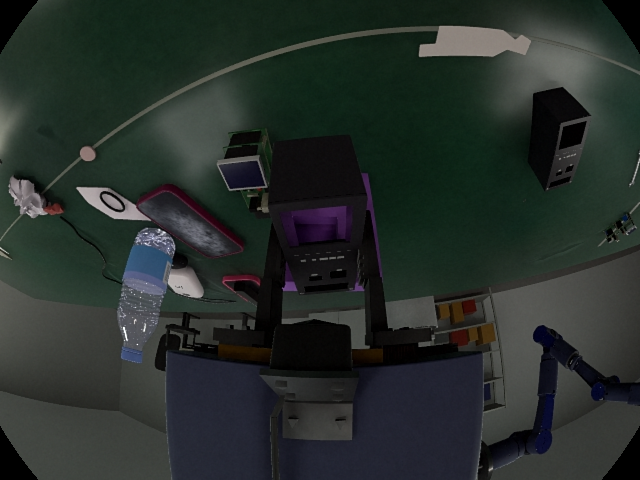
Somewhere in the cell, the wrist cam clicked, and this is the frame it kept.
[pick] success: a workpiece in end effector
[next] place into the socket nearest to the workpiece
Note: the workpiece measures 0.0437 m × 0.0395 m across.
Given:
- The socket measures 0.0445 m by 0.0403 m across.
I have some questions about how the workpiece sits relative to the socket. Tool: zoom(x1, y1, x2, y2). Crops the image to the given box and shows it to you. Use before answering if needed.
zoom(200, 120, 490, 410)
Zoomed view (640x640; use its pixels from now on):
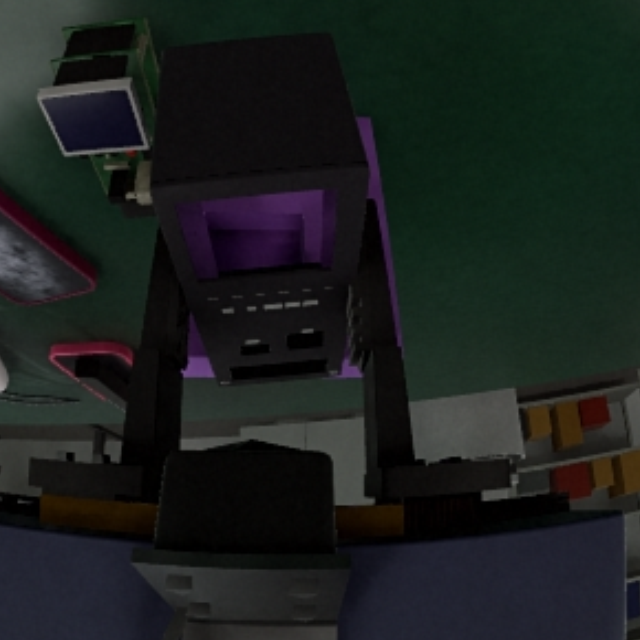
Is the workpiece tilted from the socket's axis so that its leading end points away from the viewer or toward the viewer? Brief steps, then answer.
If it were straight, the workpiece would be seen about 24° from end-on
It's seen about 27° from end-on
Its back end leans 27 - 24 = 3° away from the viewer, so its leading end points toward the viewer
Answer: toward
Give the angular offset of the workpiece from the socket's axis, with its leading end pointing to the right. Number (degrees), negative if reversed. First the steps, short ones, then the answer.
Leading end at (274, 322)
50 mm back along its center line: (265, 234)
If it were straight, that would be at (284, 244)
The difference has a component of 19.4 px to the left
At about 3.84 px/mm, that's 19.4 / 3.84 = 5.1 mm
Its back end leans asin(5.1 / 50) = 6° that way, so its leading end points to the right
Answer: 6
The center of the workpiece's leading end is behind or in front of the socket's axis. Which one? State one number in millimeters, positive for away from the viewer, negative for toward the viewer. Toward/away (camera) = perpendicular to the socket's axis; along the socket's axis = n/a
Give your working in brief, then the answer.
Leading end at (274, 322), socket at (250, 262)
Gap along the axis ≈ 4.8 mm
Pushed straight in, it lands at (273, 328)
Its miss has a component of 64.0 px toward the viewer
Scale that way ≈ 2.52 px/mm
Offset = 64.0 / 2.52 = 25.4 mm
Answer: -25.4
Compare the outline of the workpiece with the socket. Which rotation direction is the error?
Counterclockwise
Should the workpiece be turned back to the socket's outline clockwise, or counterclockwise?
clockwise
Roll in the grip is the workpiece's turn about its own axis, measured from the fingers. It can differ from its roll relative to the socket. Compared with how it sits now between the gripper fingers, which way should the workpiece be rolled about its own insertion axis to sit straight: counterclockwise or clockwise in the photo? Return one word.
clockwise
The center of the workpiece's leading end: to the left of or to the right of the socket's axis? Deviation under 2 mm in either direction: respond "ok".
right
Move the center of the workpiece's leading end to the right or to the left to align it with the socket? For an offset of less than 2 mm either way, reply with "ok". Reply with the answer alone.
left
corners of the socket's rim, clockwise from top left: (199, 211), (303, 213), (307, 318), (192, 317)
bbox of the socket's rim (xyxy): [192, 211, 307, 318]
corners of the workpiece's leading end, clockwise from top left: (214, 274), (324, 263), (341, 376), (218, 387)
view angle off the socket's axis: 30°
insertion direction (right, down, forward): [-0.04, 0.49, 0.87]
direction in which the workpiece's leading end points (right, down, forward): [0.06, 0.55, 0.83]
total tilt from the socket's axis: 7°
